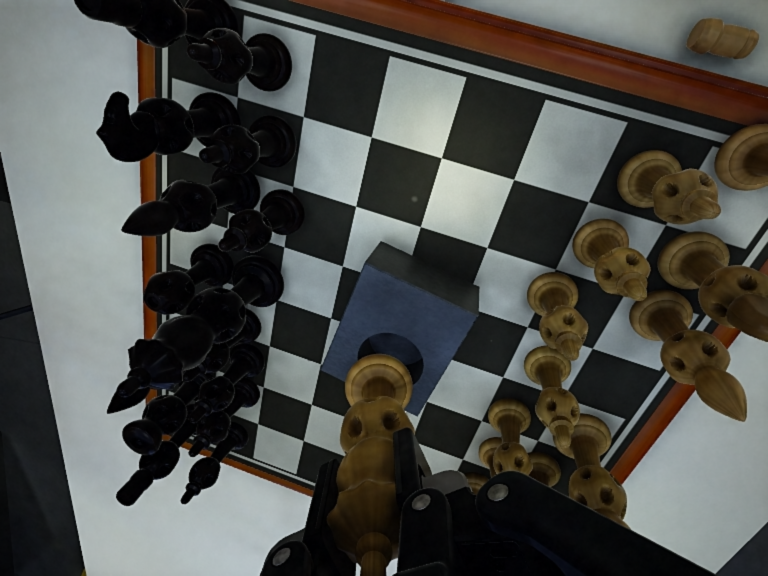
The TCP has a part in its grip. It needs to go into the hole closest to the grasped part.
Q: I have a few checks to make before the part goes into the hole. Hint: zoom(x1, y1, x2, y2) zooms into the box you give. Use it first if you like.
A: zoom(150, 166, 560, 576)
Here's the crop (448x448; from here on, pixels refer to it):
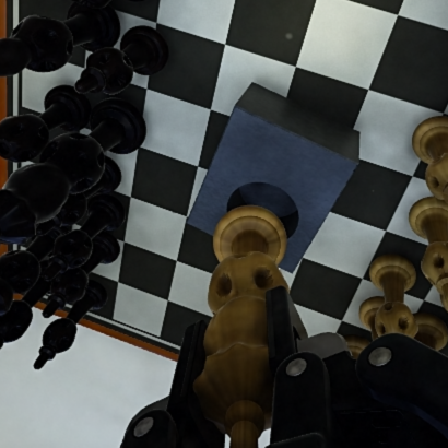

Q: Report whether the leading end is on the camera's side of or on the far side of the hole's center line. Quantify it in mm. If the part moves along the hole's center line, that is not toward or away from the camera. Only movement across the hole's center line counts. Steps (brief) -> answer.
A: Leading end at (250, 238), hole at (262, 214)
Gap along the axis ≈ 20.0 mm
Pushed straight in, it lands at (258, 215)
Its miss has a component of 2.2 px away from the camera
Scale that way ≈ 1.57 px/mm
Offset = 2.2 / 1.57 = 1.4 mm
So: far side, 1.4 mm

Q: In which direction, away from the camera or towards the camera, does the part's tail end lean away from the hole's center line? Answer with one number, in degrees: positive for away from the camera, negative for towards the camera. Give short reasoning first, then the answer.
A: Leading end at (250, 238)
50 mm back along its center line: (249, 293)
If it were straight, that would be at (220, 316)
The difference has a component of 26.9 px towards the camera
At about 1.92 px/mm, that's 26.9 / 1.92 = 14.0 mm
Its tail end leans asin(14.0 / 50) = 16° that way, so its leading end points away from the camera
So: -16

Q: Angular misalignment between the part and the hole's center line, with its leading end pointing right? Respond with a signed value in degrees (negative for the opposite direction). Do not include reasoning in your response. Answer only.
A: -8

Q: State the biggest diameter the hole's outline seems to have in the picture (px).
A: 74 px

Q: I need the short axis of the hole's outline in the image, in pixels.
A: 60 px

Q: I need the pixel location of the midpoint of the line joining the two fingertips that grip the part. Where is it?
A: (246, 328)

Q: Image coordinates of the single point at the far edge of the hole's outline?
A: (251, 241)

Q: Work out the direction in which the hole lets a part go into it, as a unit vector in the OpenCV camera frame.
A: [0.22, -0.40, 0.89]

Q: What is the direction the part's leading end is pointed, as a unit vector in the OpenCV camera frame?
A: [0.00, -0.19, 0.98]
